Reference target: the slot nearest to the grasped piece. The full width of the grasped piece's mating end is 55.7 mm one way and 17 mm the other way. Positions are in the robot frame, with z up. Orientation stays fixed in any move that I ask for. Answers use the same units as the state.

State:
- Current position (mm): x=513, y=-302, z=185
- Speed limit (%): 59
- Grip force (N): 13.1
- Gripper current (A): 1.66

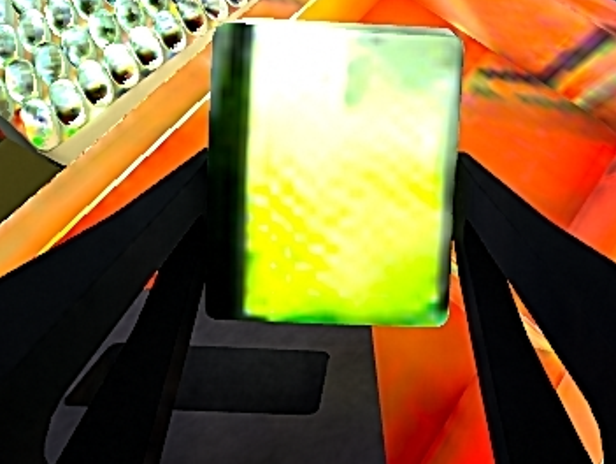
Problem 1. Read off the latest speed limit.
59%

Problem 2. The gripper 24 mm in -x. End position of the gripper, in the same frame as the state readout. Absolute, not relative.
x=489, y=-302, z=185
